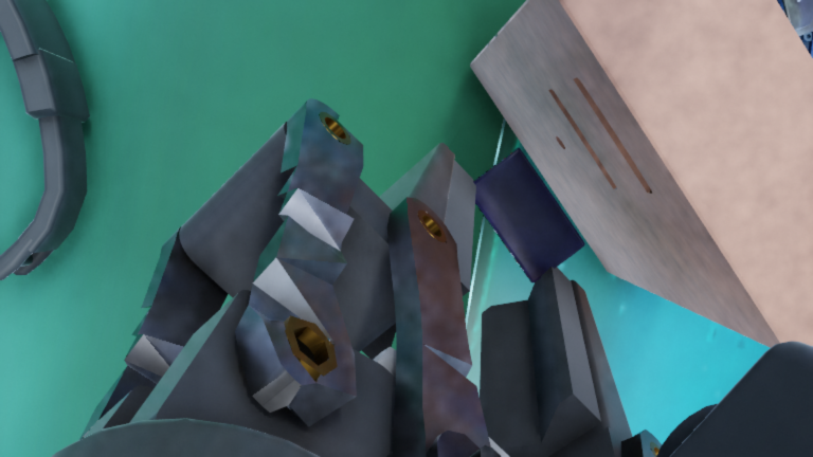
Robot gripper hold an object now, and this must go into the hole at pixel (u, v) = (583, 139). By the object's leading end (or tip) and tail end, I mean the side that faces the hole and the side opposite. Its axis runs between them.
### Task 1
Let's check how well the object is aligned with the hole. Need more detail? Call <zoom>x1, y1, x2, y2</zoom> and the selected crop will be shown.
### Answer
<zoom>440, 50, 710, 320</zoom>
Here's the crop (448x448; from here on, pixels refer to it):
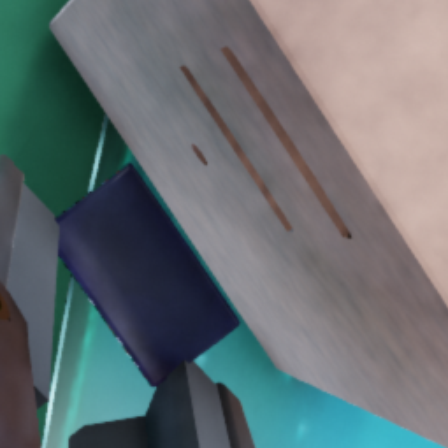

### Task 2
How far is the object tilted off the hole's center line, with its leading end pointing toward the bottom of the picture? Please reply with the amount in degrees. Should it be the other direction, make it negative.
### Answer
-2

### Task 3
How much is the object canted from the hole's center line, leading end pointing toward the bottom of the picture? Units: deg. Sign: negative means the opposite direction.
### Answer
-2

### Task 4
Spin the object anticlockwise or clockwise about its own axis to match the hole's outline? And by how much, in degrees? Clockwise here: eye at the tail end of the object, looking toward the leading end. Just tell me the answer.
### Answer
5° anticlockwise

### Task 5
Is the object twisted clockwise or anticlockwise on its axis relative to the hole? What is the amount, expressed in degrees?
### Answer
5° clockwise

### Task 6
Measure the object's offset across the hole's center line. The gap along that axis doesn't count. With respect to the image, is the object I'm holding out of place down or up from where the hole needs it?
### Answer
down

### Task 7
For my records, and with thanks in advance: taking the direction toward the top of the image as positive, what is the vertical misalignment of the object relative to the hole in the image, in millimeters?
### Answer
-6.9 mm

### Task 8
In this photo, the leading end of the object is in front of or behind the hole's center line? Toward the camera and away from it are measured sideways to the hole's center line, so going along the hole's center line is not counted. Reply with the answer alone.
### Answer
In front

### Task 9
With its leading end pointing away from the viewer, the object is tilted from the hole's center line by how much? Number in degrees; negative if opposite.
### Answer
0

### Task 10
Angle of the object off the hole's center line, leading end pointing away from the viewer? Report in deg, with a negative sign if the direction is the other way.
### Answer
0

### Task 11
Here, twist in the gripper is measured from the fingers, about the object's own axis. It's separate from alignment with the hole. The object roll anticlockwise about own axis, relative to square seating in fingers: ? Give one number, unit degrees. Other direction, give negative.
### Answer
2

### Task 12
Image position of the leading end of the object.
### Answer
(186, 244)

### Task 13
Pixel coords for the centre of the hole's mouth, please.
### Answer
(237, 149)

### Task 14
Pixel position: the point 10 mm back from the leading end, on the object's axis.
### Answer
(127, 286)

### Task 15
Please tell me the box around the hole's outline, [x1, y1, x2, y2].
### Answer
[179, 65, 294, 232]

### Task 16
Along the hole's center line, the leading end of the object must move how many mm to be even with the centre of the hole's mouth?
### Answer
15.2 mm

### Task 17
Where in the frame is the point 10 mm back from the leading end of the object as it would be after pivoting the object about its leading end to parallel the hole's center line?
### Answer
(126, 285)

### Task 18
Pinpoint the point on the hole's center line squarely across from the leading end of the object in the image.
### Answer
(150, 209)

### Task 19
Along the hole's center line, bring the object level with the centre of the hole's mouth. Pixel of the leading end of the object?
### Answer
(278, 181)
